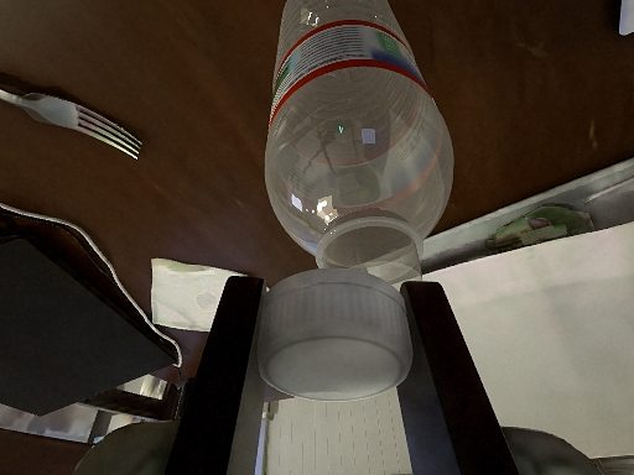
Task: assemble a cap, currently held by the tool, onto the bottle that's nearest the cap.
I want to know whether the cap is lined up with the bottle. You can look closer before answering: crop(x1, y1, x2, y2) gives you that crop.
crop(140, 90, 470, 420)
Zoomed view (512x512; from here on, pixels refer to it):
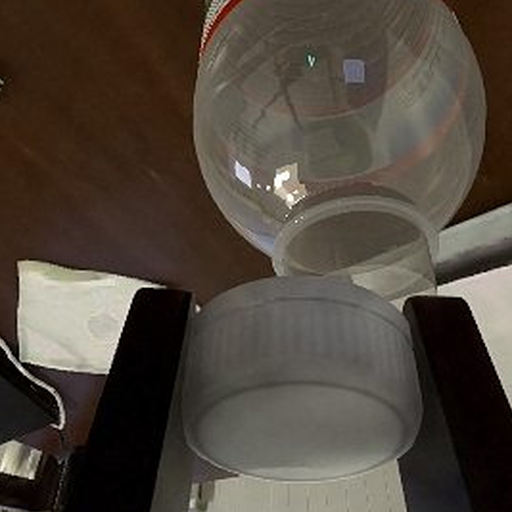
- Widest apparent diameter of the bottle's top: 152 px
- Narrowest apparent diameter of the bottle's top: 80 px
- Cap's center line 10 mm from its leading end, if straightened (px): (302, 427)
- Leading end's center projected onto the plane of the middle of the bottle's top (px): (293, 261)
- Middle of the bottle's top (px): (362, 309)
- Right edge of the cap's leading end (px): (412, 341)
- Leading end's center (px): (298, 348)

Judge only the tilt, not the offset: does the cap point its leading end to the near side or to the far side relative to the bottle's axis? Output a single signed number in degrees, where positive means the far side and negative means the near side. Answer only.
6

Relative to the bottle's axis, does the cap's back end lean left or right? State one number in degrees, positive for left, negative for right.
1

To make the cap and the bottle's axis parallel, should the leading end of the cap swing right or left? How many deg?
Left, 1°
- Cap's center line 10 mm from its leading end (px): (299, 423)
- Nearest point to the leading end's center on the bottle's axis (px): (374, 390)
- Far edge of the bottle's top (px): (363, 345)
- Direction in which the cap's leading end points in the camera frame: [0.02, -0.68, 0.73]

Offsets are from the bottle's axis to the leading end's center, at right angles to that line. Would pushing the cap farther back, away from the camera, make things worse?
No
